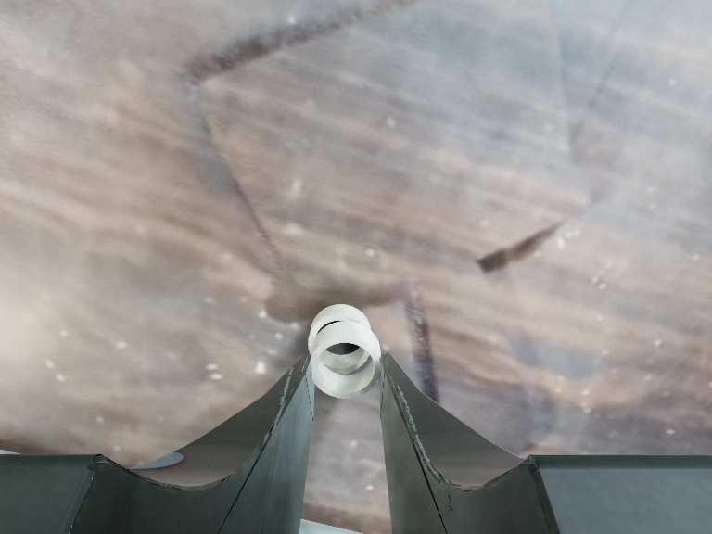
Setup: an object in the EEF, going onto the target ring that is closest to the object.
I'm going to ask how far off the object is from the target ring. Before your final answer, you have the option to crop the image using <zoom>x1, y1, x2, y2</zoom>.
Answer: <zoom>290, 270, 420, 400</zoom>
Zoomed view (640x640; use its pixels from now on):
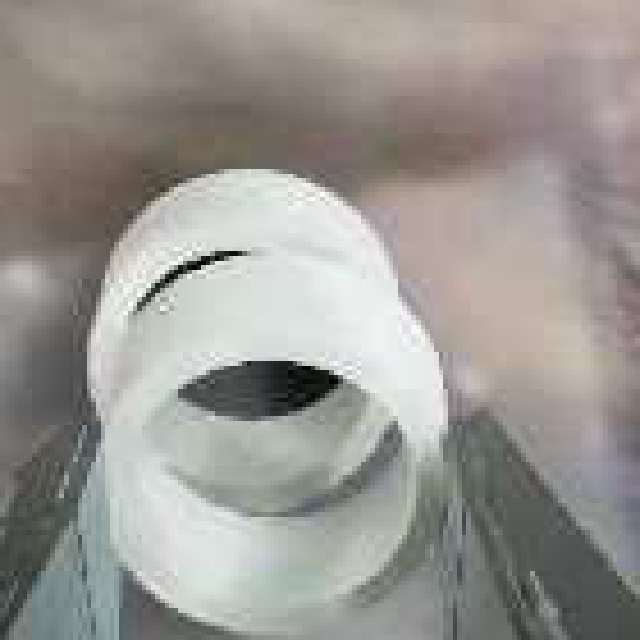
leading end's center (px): (275, 401)
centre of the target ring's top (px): (244, 370)
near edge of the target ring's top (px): (256, 220)
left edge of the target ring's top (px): (85, 356)
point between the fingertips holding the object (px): (271, 393)
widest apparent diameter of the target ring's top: 317 px
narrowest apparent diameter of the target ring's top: 291 px
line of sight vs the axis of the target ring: 24 deg
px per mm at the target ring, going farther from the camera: 13.8
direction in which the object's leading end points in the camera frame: [0.01, -0.36, 0.93]
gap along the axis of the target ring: 9.6 mm
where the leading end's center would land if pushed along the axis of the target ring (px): (280, 340)
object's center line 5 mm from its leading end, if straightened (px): (273, 436)
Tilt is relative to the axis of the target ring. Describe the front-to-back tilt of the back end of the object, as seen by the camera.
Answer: Leaning away from the camera
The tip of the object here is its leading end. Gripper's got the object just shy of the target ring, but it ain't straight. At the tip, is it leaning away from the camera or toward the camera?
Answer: Toward
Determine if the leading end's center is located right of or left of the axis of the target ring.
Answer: right
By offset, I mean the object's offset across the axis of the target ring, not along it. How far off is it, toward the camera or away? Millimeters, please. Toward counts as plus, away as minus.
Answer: +2.3 mm
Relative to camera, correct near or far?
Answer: Far
